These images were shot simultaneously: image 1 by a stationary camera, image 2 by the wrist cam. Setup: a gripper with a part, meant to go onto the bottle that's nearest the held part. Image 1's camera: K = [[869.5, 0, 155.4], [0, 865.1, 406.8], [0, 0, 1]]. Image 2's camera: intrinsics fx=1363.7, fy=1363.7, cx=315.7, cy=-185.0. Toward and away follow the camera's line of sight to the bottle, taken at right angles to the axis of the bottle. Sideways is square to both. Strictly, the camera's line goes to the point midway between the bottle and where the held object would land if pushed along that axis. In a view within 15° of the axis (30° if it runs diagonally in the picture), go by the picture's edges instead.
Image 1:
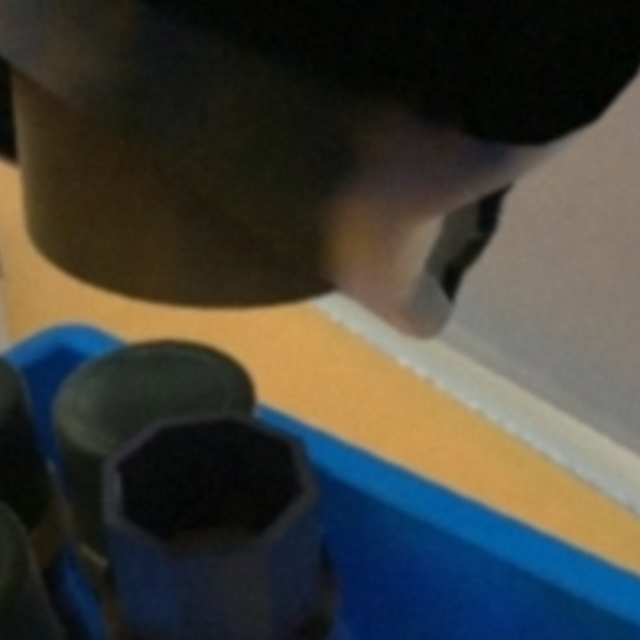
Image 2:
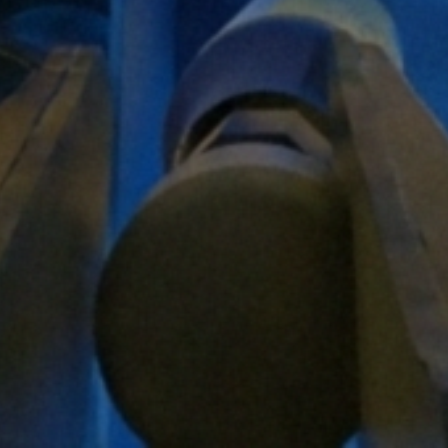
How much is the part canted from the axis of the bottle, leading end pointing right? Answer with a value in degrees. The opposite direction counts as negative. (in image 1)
-7.1
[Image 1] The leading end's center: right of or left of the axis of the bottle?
Right
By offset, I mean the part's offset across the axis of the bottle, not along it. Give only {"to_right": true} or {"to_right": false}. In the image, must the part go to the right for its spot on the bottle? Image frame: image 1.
{"to_right": false}
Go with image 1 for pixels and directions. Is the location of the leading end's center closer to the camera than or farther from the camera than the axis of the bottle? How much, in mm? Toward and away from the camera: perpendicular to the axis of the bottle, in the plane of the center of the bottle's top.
1.4 mm closer
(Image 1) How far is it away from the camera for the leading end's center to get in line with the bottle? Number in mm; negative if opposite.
+1.4
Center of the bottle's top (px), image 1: [206, 478]
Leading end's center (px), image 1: [209, 219]
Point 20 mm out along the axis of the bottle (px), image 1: [187, 294]
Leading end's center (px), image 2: [251, 279]
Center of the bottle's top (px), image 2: [253, 215]
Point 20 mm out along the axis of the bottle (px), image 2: [233, 263]
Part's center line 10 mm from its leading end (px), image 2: [248, 301]
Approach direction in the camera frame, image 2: [0.06, 0.04, 1.00]
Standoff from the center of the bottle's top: 27.0 mm
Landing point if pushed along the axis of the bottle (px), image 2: [274, 211]
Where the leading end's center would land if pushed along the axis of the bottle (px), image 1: [231, 486]
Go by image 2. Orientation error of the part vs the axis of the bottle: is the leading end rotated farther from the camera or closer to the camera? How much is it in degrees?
6.6° farther
